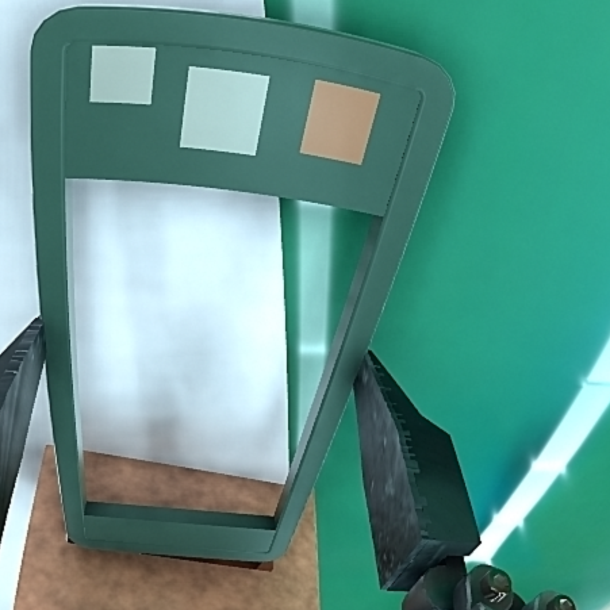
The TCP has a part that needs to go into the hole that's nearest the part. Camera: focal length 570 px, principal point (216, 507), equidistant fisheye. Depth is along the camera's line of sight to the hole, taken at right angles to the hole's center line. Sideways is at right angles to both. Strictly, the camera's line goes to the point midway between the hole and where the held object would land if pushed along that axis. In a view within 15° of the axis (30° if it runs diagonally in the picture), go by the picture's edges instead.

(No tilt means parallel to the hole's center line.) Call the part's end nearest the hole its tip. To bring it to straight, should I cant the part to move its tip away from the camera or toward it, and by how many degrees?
Tip away from the camera, 5°
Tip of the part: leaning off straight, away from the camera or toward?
Toward
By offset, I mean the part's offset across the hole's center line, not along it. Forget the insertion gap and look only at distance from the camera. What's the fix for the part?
Move it away from the camera.
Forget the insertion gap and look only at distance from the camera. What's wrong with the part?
Too close to the camera.
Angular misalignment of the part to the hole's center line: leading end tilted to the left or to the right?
Right
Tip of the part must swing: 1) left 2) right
1
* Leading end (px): (176, 548)
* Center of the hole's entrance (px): (172, 546)
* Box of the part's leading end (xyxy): [78, 532, 271, 564]
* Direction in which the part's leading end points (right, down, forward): [-0.13, 0.60, 0.79]
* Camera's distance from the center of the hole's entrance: 21.1 cm
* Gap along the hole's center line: 6.7 mm
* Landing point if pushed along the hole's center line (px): (172, 555)
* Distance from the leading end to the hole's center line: 3.8 mm
